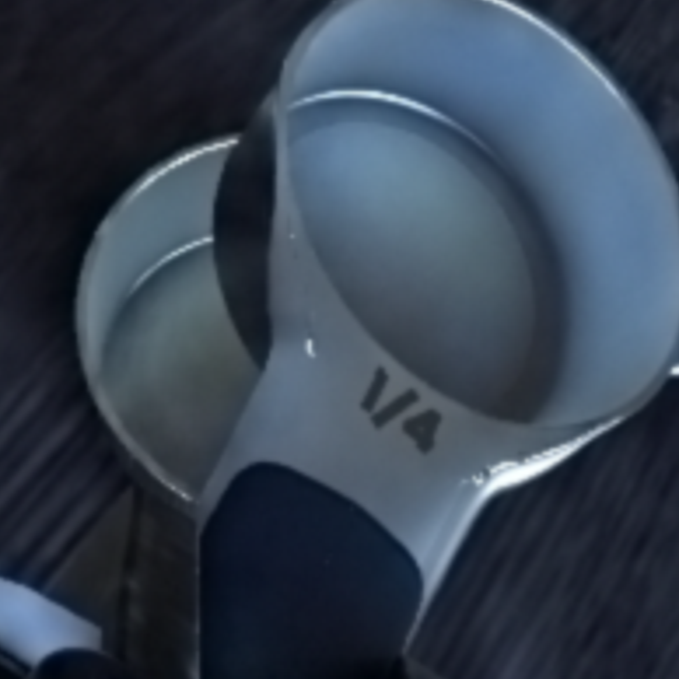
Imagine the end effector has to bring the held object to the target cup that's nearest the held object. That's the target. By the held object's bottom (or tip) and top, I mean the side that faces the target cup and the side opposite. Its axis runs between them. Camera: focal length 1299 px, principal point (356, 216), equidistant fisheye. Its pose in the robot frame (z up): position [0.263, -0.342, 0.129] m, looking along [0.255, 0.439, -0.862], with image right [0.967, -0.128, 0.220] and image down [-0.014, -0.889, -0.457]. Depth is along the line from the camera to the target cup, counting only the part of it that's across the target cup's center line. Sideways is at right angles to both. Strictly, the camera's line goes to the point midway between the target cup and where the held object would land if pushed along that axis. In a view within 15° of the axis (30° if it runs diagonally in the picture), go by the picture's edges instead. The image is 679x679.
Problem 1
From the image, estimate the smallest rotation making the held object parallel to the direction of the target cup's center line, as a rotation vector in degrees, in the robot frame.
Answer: [-2, -16, 0]

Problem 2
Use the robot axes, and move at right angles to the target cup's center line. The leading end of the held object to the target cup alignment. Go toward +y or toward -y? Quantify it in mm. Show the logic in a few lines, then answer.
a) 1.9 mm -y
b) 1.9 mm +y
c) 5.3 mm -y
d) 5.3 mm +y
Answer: Move to the right ≈ -9.8 mm, along [0.85, -0.53, 0.00]
Move away from the viewer ≈ 0.1 mm, along [0.53, 0.85, 0.00]
y: -9.8 × -0.53 + 0.1 × 0.85 = 5.3 mm
=> d

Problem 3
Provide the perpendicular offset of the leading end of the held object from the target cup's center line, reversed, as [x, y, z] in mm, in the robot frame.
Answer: [-8.2, 5.3, 0.0]

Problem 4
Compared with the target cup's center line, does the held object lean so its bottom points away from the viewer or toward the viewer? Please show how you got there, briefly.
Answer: Bottom at (397, 271)
20 mm back along its center line: (482, 207)
If it were straight, that would be at (439, 200)
The difference has a component of 17.1 px away from the viewer
At about 7.0 px/mm, that's 17.1 / 7.0 = 2.4 mm
Its top leans asin(2.4 / 20) = 7° that way, so its bottom points toward the viewer
=> toward

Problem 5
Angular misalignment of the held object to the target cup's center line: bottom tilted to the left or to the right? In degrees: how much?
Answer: 15° left

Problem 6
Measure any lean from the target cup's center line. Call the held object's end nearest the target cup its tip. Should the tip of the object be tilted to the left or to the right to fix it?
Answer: The tip should be tilted to the right.

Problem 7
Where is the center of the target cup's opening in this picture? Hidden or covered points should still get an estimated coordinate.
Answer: (294, 317)

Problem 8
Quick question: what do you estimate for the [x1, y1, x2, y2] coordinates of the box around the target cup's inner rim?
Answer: [88, 139, 492, 517]

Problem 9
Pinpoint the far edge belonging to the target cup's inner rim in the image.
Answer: (378, 163)

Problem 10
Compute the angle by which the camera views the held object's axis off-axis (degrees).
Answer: 40

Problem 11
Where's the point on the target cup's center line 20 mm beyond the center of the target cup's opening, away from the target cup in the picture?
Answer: (320, 260)

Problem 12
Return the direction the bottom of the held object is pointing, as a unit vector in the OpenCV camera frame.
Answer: [-0.49, 0.41, 0.77]

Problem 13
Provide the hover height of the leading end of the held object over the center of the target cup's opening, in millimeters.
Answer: 27.7

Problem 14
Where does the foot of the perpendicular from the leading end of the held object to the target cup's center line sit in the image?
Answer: (332, 236)

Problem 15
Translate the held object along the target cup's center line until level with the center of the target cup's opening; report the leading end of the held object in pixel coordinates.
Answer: (352, 348)
